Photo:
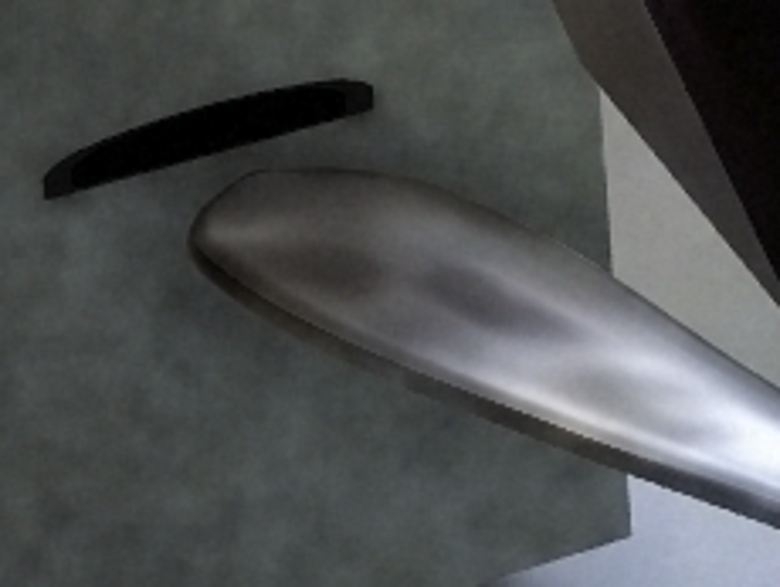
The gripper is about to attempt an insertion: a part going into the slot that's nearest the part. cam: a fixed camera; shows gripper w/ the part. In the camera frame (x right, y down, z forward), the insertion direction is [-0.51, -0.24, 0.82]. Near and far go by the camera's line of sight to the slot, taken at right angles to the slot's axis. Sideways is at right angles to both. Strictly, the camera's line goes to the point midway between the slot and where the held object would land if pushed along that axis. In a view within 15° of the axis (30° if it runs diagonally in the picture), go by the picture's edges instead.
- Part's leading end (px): [252, 182]
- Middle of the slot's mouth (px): [209, 129]
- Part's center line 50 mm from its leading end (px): [636, 404]
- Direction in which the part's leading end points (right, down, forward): [-0.52, -0.26, 0.82]
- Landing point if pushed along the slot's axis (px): [240, 176]
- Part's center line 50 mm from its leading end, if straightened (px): [633, 393]
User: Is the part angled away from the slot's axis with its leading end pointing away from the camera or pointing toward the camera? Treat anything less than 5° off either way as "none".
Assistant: none
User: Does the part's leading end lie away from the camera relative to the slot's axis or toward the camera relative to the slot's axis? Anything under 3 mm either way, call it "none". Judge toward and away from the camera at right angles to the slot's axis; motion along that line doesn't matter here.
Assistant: Away
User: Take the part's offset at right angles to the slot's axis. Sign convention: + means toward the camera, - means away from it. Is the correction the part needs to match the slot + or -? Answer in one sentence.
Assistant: The correction is +.
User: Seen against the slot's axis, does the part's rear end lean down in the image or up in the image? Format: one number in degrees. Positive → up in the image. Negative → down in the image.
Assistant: -0.6
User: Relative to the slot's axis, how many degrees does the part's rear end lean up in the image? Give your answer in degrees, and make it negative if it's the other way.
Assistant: -0.6
